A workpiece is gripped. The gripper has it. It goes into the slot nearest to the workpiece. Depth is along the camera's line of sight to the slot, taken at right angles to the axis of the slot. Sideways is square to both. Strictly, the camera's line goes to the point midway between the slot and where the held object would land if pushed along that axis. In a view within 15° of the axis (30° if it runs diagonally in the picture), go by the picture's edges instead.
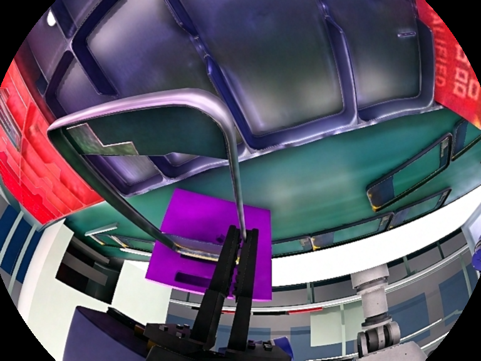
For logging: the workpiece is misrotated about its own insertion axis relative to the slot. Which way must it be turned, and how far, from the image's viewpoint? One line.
counterclockwise 4 degrees
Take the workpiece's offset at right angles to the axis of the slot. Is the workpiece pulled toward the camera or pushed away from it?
pulled
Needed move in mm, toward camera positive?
-3.8 mm
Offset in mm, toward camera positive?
3.8 mm
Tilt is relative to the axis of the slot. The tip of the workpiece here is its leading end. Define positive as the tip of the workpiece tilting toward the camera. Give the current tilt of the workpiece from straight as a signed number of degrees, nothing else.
-15
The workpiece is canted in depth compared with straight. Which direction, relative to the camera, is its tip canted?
Away from the camera
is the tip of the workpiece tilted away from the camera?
yes
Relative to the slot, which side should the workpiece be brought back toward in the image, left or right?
Right
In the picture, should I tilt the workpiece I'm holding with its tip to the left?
Yes
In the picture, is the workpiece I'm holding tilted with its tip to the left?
No
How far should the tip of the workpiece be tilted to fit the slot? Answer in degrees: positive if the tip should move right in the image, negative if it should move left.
-15°
